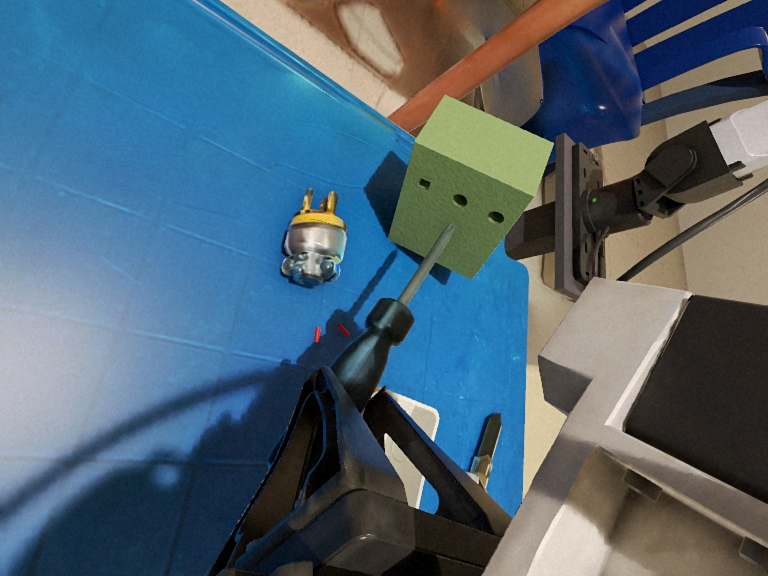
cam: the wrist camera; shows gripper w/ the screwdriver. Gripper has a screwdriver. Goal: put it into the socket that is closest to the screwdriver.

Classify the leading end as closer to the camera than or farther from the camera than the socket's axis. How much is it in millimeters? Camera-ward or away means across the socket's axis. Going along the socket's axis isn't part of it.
Farther, 2.3 mm
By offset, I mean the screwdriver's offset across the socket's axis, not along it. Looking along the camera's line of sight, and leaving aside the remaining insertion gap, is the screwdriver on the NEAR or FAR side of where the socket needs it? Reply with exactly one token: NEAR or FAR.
FAR
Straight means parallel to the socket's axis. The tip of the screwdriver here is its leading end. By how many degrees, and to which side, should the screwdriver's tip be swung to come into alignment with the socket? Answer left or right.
5 degrees, left
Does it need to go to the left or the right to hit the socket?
left
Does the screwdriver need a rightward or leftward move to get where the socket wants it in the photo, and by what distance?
Leftward, 3.0 mm
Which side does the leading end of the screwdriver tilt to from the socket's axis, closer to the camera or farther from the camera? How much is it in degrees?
Farther, 1°
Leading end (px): (453, 223)
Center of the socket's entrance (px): (459, 200)
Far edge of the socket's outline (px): (457, 206)
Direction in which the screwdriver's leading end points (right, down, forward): [0.50, -0.72, 0.48]
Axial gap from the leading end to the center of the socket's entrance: 16.4 mm
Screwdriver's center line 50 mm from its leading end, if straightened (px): (422, 288)
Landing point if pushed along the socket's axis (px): (462, 205)
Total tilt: 5°
